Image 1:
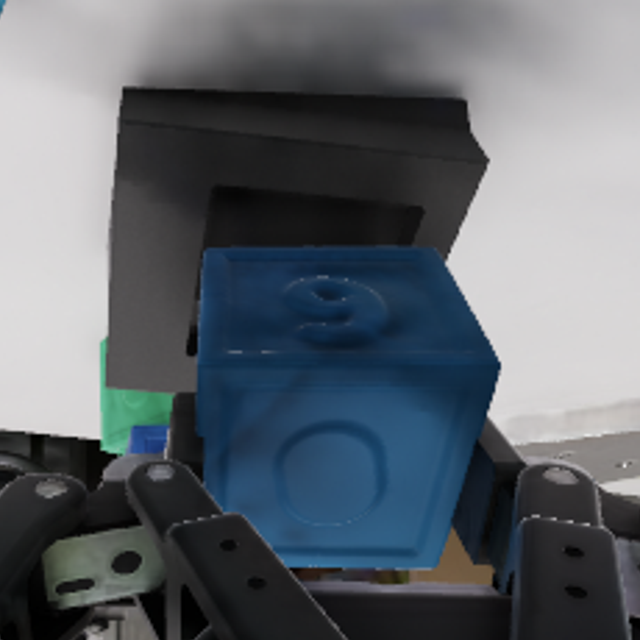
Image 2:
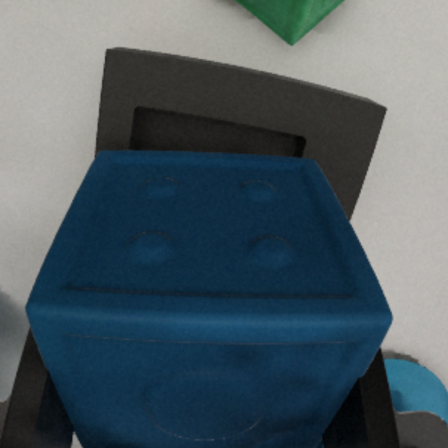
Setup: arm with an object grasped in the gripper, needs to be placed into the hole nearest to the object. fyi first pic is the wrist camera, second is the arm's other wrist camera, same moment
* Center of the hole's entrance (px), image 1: [294, 288]
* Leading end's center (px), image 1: [307, 345]
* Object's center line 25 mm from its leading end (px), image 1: [317, 399]
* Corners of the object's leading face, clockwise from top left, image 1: [202, 244], [437, 243], [396, 431], [201, 428]
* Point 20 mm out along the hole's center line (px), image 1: [302, 330]
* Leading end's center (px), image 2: [202, 239]
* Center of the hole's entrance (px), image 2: [206, 199]
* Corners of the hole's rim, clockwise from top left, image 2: [134, 104], [307, 137], [265, 278], [117, 253]
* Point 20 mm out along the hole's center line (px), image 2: [205, 226]
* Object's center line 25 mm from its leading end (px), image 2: [202, 304]
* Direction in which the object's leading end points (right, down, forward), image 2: [0.02, -0.58, 0.81]
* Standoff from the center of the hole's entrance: 2.70 cm
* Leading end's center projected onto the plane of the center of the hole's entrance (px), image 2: [204, 199]
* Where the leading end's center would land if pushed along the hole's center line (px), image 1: [296, 287]
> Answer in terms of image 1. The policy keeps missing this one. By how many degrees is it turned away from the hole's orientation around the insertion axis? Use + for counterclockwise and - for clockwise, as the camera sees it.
8°
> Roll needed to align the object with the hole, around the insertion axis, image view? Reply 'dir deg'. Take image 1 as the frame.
cw 8
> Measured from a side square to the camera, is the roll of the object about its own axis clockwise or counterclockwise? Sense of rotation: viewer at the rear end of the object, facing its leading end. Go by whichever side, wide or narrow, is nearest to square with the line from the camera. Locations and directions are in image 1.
Clockwise
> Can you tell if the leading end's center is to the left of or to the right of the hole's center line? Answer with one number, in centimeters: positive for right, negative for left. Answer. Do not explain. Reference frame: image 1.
0.06
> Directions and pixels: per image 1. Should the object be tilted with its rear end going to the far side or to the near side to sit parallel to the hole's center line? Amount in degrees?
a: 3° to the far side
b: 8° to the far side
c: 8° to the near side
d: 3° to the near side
b
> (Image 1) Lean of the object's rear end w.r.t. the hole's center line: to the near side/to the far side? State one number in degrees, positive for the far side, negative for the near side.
-8
